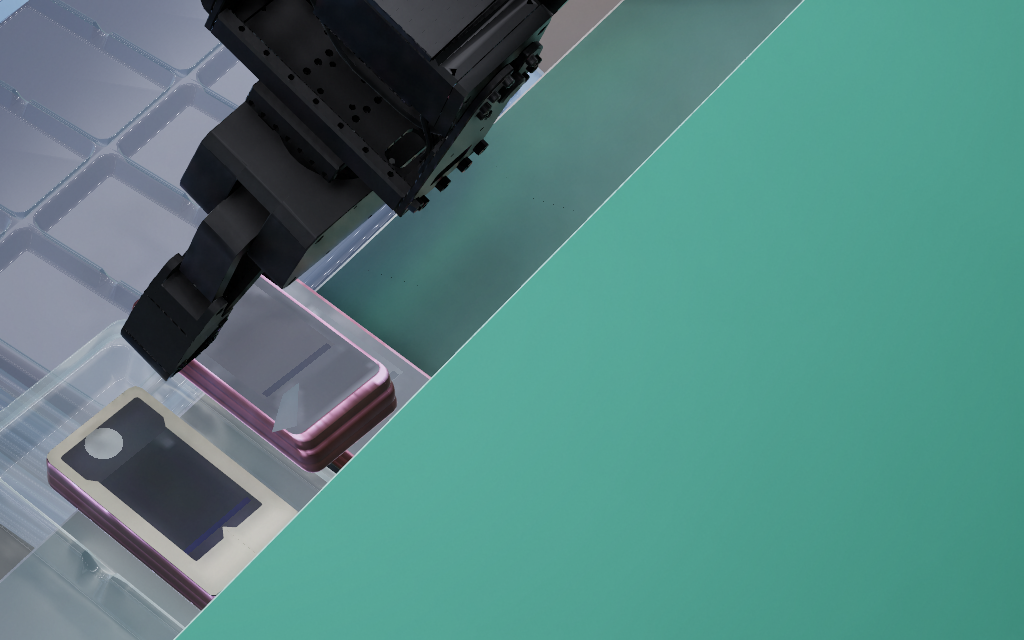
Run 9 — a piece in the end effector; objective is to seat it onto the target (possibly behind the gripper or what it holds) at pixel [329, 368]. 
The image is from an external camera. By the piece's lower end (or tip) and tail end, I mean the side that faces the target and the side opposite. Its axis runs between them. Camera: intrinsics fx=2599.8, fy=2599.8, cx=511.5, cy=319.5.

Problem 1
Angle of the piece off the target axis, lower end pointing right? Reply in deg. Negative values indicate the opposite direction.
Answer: +0.9
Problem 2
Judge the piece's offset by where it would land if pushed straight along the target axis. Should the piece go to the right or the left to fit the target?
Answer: It should go to the right.
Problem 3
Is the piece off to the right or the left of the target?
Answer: It's off to the left.
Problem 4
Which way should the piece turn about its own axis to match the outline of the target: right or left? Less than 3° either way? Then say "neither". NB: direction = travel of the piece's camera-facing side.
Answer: neither
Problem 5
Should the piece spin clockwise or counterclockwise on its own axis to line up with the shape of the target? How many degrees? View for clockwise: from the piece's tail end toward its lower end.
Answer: Clockwise, 0.1°
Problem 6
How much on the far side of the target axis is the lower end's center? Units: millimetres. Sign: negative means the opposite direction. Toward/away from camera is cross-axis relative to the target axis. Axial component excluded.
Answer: -3
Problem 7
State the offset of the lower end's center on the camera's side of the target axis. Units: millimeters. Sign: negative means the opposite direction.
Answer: +3
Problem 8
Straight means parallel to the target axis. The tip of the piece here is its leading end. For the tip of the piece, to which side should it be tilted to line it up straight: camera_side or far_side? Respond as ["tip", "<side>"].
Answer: ["tip", "far_side"]
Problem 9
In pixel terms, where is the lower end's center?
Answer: (264, 369)
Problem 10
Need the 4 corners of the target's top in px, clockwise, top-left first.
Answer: (197, 335), (288, 265), (463, 402), (373, 477)
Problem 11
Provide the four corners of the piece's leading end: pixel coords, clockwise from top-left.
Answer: (127, 333), (218, 266), (403, 405), (312, 478)
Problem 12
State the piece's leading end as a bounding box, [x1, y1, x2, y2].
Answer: [127, 266, 403, 478]
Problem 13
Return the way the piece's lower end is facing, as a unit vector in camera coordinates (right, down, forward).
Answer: [-0.06, 0.65, 0.76]
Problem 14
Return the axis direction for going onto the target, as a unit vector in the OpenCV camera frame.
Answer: [-0.08, 0.62, 0.78]
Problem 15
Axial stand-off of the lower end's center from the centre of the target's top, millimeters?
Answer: 3 mm
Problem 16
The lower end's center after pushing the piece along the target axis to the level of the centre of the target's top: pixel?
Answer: (264, 373)
